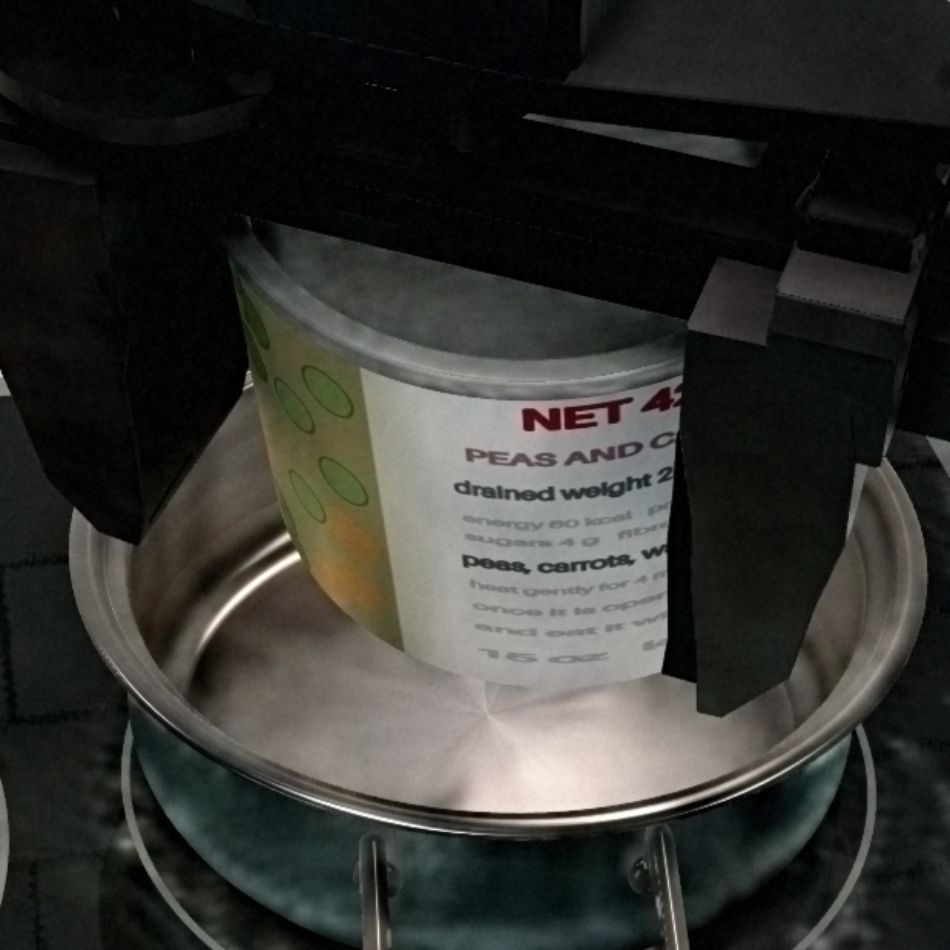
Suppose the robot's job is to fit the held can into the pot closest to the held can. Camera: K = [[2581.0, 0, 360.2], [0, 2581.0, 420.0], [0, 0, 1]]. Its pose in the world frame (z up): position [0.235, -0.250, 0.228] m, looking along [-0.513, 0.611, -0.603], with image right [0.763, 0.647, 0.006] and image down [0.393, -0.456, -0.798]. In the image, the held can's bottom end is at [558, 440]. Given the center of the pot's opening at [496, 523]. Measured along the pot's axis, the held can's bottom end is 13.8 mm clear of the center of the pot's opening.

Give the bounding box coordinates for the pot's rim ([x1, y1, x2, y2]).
[99, 302, 896, 806]
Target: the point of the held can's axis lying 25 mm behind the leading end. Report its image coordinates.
[550, 302]
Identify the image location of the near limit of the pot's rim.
[476, 809]
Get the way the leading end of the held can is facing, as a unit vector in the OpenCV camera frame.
[0.10, 0.59, 0.80]
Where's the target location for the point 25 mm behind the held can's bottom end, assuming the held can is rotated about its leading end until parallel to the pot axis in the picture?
[570, 256]
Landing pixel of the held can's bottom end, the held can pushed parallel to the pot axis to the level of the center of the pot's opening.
[552, 534]
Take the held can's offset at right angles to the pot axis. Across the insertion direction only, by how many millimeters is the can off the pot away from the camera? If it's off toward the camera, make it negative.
-1 mm
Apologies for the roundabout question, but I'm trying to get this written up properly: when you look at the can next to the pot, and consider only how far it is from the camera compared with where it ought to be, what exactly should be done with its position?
Move it farther from the camera
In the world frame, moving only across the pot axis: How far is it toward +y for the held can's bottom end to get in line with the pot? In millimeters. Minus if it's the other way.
-3
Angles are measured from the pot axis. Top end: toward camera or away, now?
toward
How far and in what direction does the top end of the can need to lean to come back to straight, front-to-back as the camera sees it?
17° away from the camera
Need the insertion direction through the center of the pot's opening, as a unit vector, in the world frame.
[0.00, 0.00, -1.00]
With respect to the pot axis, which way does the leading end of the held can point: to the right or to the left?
Right
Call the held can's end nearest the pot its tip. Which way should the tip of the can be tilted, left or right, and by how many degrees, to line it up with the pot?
Left, 4 degrees
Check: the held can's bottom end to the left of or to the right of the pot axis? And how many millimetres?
Right, 7 mm
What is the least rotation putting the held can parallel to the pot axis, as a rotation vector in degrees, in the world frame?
[-16, -6, 0]
